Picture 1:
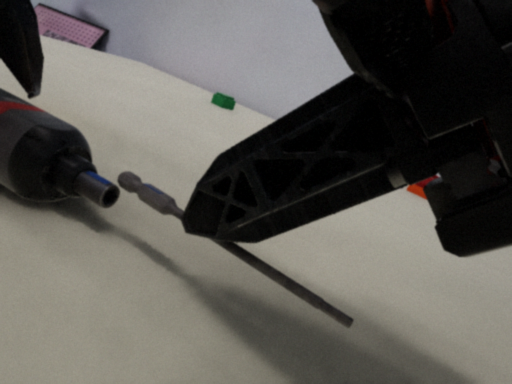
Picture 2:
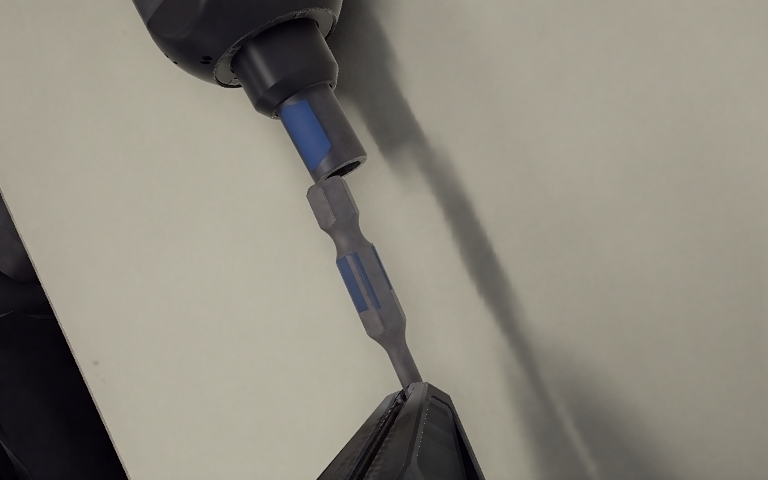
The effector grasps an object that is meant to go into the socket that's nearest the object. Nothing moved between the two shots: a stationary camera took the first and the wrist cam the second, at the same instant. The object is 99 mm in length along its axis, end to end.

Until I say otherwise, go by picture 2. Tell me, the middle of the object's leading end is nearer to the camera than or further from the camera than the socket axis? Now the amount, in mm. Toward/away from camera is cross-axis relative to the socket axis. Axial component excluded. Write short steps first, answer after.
Picture 2: leading end at [323, 182], socket at [342, 171]
Picture 1: leading end at [123, 177], socket at [110, 197]
Let g be the gap along the axis, d the offset away from picture 2's camera, and s the offset to the right in picture 2
s ≈ -3.7 mm
In picture 2 it looks 0.0 mm out along the axis: 0.98 g + 0.19 d = 0.0
In picture 1 it looks -9.0 mm across the axis (down is positive): 0.99 d + 0.15 s = -9.0
Solving: g = 1.7 mm, d = -8.5 mm
So: 8.5 mm nearer

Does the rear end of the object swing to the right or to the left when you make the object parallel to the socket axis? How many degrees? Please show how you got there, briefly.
Leading end at [323, 182]
30 mm back along its center line: [398, 353]
If it were straight, that would be at [413, 347]
The difference has a component of 15.9 px to the left
At about 6.3 px/mm, that's 15.9 / 6.3 = 2.5 mm
Its rear end leans asin(2.5 / 30) = 5° that way, so its leading end points to the right
So: 5 degrees right

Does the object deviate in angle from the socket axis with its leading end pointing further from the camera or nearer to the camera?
nearer
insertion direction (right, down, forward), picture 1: [-0.85, -0.42, 0.31]
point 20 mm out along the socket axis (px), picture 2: [398, 273]
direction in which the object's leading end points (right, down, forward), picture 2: [-0.40, -0.91, 0.01]
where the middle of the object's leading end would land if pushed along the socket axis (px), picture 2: [318, 173]
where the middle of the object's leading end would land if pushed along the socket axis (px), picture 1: [120, 176]
